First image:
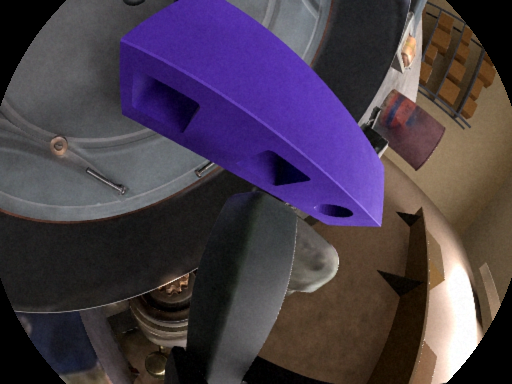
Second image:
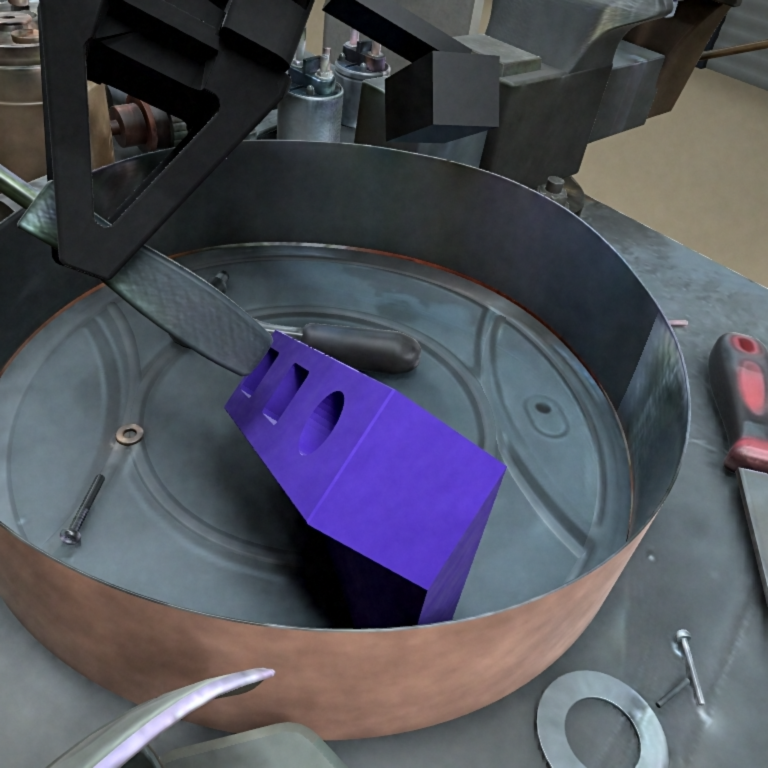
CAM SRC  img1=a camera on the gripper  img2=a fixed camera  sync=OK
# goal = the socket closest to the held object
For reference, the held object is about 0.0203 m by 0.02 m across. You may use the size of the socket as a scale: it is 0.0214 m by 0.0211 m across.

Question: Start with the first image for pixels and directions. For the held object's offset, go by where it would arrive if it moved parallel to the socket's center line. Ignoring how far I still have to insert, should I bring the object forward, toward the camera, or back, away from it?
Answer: I should bring it back.
